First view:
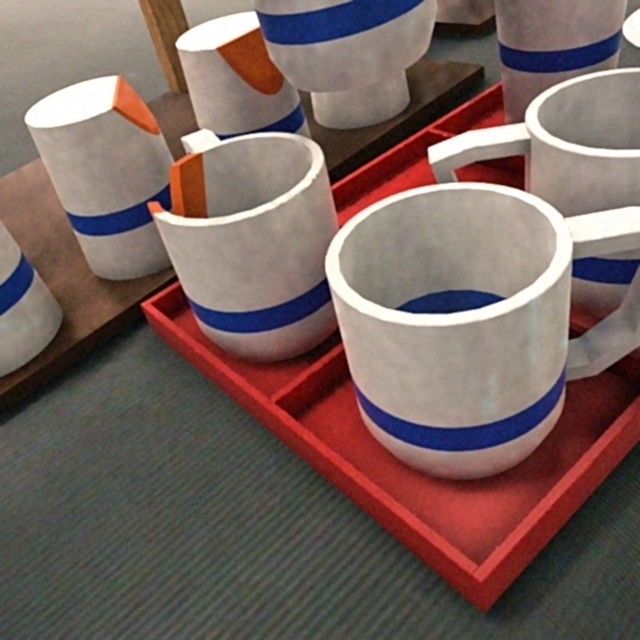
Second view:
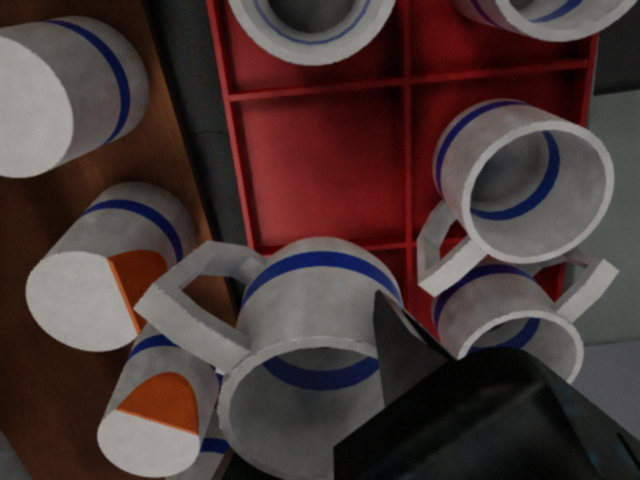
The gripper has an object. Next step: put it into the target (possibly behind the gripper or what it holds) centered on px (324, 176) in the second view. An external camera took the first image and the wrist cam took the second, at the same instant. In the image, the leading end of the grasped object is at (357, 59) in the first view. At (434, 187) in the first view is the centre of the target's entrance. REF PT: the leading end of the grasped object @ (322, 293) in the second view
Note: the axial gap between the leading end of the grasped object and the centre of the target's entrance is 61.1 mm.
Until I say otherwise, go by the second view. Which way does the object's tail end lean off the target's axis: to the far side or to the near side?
Far side

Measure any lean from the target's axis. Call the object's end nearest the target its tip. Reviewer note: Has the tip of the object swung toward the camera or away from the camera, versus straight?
The tip has swung 4° toward the camera.

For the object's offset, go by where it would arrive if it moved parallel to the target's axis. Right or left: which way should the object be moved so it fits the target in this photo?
right

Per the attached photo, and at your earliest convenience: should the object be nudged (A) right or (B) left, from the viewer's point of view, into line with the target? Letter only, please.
A

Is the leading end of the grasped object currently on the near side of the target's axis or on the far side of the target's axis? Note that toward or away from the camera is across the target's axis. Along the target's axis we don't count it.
Far side

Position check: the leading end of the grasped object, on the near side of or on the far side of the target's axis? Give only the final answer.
Far side
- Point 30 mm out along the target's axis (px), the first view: (427, 118)
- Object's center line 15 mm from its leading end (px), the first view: (347, 13)
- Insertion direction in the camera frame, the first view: [0.20, 0.75, 0.63]
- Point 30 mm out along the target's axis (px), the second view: (325, 199)
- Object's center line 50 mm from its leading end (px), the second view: (322, 396)
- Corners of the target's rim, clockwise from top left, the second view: (229, 101), (404, 84), (406, 242), (255, 256)
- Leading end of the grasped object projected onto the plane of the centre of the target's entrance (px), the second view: (319, 227)
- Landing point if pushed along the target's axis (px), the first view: (383, 214)
